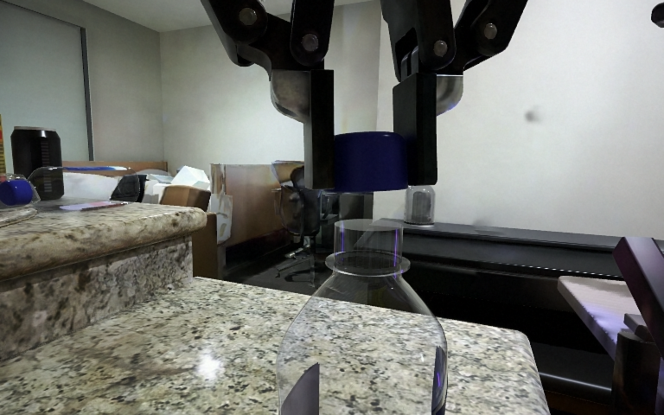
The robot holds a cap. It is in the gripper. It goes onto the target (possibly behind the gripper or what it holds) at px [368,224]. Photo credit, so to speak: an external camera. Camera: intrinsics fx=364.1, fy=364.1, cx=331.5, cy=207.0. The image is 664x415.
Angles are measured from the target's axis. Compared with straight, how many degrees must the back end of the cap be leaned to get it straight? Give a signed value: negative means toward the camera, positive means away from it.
-2.3°
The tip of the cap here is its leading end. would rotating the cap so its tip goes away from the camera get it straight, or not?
yes
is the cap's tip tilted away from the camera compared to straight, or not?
no
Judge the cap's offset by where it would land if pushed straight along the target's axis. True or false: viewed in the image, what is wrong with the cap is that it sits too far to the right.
False
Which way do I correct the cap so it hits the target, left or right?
right
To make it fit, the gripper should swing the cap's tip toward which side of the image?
Left
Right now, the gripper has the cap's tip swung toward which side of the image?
Right
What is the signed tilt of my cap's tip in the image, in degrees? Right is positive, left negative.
4.0°
